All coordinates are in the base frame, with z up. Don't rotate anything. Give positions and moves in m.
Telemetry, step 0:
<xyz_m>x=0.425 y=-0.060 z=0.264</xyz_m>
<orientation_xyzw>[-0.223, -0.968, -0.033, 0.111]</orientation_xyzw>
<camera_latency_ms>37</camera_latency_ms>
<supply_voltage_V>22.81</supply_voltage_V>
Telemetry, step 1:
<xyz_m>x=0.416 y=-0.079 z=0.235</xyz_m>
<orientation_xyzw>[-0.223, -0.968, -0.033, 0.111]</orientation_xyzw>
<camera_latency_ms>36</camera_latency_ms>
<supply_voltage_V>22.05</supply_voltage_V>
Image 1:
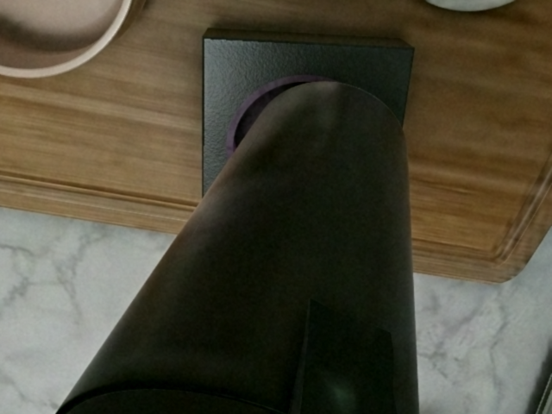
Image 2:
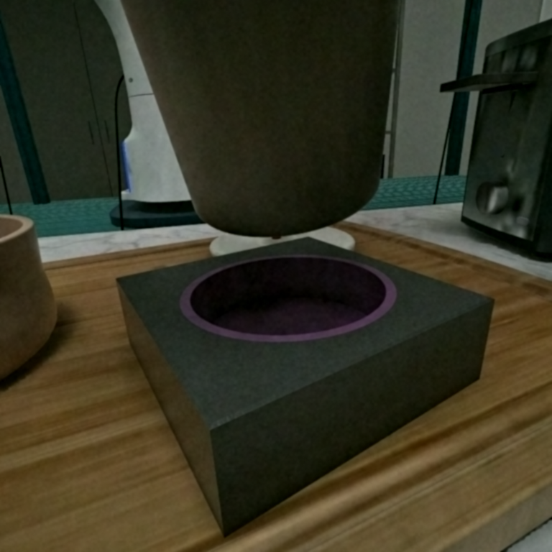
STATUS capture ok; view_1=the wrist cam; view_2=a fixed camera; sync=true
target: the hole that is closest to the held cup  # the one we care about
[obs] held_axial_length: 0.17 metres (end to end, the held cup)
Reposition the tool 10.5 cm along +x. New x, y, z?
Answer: x=0.521 y=-0.079 z=0.235
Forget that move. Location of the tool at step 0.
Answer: x=0.425 y=-0.060 z=0.264
